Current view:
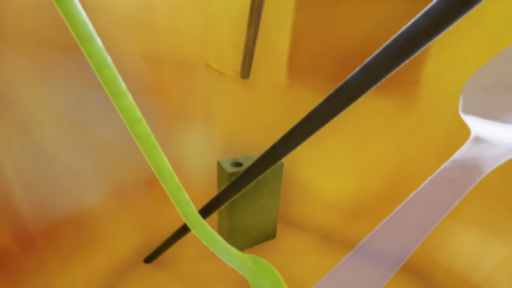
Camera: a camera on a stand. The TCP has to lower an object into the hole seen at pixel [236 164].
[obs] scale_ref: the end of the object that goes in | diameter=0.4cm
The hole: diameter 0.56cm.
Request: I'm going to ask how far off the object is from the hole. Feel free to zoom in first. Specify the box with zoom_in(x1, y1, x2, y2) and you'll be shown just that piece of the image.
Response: zoom_in(120, 0, 350, 230)
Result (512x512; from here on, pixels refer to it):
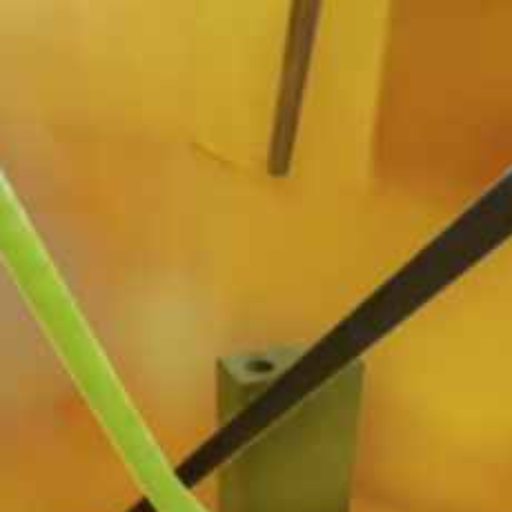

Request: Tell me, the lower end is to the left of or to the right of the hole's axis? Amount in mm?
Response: right, 2 mm

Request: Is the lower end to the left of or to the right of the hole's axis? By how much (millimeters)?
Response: right, 2 mm

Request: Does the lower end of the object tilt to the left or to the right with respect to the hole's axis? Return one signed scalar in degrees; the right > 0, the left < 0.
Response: -8

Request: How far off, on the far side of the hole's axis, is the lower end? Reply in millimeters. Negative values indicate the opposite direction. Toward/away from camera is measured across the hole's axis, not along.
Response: -6

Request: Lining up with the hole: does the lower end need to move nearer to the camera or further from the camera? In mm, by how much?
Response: further, 6 mm

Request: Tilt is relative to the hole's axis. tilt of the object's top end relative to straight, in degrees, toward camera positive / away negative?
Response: +10°

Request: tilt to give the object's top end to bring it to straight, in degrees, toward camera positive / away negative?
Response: -10°

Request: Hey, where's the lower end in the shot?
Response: (275, 178)

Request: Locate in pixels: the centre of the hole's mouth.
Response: (259, 366)

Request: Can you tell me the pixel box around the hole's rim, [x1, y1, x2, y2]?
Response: [243, 360, 274, 372]

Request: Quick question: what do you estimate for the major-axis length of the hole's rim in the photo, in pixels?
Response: 31 px

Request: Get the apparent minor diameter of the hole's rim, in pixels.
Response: 12 px

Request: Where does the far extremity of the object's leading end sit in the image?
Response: (275, 176)

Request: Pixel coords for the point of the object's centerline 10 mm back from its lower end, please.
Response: (288, 103)

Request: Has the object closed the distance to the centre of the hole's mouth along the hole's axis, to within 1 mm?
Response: no

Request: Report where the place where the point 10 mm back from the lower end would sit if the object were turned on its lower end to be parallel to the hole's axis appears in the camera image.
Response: (278, 103)

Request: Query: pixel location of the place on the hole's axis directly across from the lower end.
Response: (264, 178)
